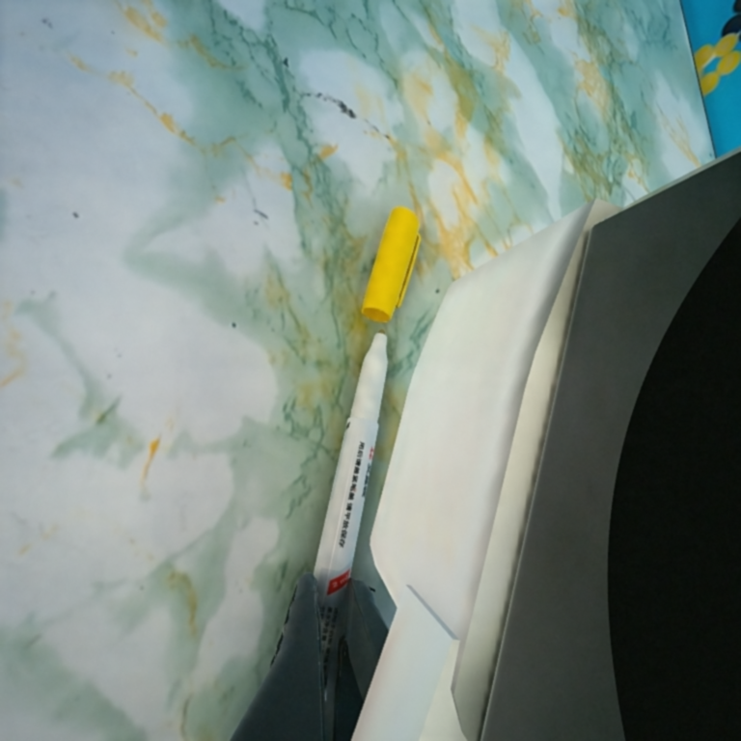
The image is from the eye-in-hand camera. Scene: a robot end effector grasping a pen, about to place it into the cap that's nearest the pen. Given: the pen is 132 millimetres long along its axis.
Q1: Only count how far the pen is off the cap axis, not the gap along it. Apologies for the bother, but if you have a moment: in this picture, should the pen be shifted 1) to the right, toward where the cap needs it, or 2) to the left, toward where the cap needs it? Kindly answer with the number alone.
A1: 2
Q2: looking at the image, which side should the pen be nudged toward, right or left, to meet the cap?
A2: left
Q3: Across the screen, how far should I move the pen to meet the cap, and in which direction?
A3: 3 mm to the left
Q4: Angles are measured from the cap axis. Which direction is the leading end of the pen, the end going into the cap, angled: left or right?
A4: left
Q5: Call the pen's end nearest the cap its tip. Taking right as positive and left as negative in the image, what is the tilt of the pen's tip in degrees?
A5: -4°
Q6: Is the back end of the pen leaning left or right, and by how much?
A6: Right, 4°
